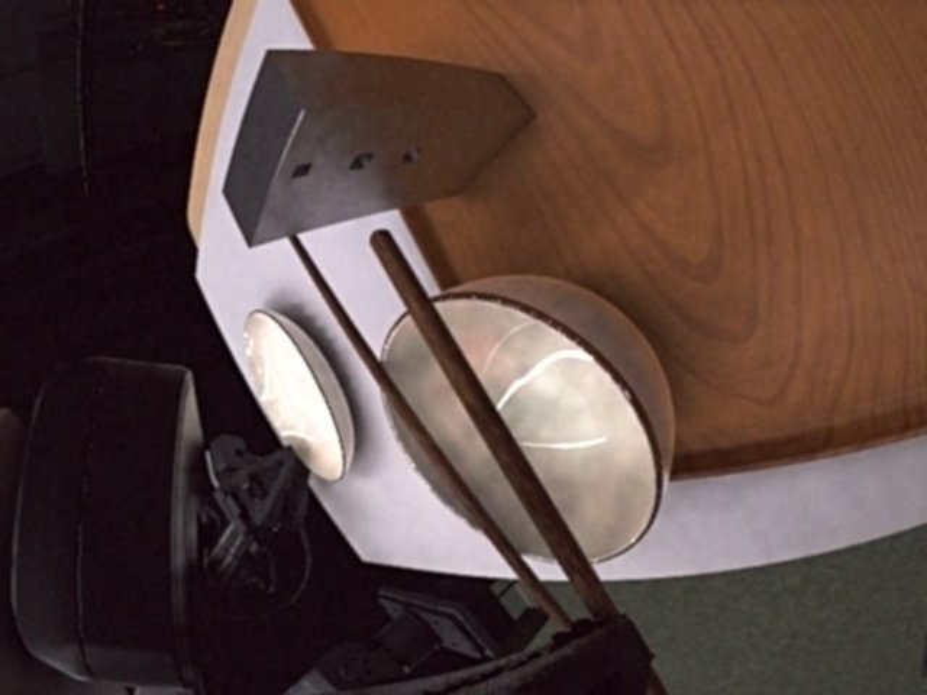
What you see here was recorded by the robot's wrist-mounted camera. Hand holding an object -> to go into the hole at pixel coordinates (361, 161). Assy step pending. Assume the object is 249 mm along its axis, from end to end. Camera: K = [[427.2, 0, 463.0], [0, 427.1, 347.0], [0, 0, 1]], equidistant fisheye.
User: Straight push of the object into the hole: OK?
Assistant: No. Swing the object's tail end 16 degrees further from the camera, pivoting on its leading end. Shift the object 7.5 mm to the right and 4.6 mm nearer to the camera. Then guide it straight in.
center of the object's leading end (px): [378, 235]
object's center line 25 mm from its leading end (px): [416, 300]
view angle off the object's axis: 54 degrees
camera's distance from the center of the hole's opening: 13.3 cm
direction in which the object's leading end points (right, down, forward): [-0.50, -0.82, 0.29]
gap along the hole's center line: 21.7 mm
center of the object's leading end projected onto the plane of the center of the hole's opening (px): [344, 180]
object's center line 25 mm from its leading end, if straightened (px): [422, 305]
